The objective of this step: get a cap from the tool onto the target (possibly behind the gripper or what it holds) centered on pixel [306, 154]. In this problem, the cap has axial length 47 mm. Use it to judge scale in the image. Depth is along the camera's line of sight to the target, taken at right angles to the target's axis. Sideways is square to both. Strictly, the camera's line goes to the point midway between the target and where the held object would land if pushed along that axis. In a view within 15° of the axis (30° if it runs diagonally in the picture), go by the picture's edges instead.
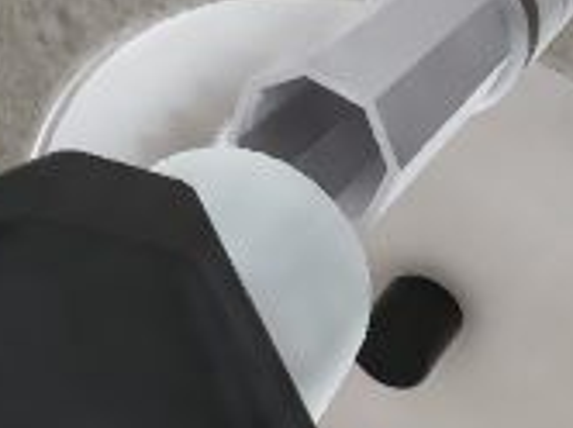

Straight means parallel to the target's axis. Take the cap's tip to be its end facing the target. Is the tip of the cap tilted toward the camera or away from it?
away

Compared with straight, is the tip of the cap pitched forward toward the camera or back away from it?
The tip is pitched back away from the camera.

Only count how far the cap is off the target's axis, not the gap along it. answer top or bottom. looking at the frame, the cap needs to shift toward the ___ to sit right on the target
top
